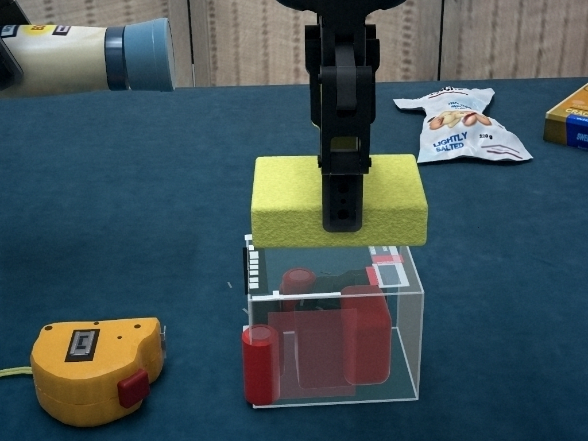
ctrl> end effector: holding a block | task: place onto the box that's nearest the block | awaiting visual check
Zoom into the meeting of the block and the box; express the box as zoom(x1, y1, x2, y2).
zoom(238, 90, 588, 440)
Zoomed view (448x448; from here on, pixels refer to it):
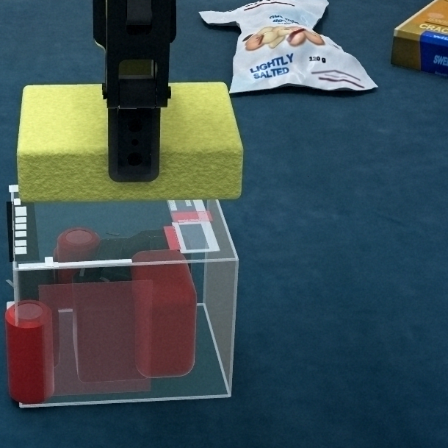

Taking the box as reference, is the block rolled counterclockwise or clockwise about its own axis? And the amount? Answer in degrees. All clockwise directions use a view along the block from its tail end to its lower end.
4 degrees clockwise

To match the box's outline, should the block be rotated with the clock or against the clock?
against

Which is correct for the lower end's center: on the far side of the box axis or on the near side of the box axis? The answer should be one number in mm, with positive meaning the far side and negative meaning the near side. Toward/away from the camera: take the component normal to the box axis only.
-0.9

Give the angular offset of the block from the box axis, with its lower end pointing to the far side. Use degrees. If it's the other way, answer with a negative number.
1

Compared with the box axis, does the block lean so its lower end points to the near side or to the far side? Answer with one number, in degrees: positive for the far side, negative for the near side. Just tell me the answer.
1

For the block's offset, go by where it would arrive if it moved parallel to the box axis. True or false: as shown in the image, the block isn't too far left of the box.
True

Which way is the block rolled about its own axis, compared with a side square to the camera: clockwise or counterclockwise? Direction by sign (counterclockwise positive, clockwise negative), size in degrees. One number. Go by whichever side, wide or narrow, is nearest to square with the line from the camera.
2

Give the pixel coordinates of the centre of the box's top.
[115, 219]

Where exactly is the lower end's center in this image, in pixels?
[127, 165]

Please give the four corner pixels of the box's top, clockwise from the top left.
[5, 184], [211, 175], [240, 258], [7, 269]

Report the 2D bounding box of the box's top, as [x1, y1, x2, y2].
[5, 175, 240, 269]

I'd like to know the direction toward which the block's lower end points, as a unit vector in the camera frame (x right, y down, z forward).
[0.02, 0.88, 0.48]

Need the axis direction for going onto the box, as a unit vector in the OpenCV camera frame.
[0.02, 0.89, 0.46]

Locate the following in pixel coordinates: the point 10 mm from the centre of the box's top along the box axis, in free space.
[115, 200]

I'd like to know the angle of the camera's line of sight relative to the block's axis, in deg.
62

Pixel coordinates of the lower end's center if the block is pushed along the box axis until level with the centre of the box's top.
[127, 220]
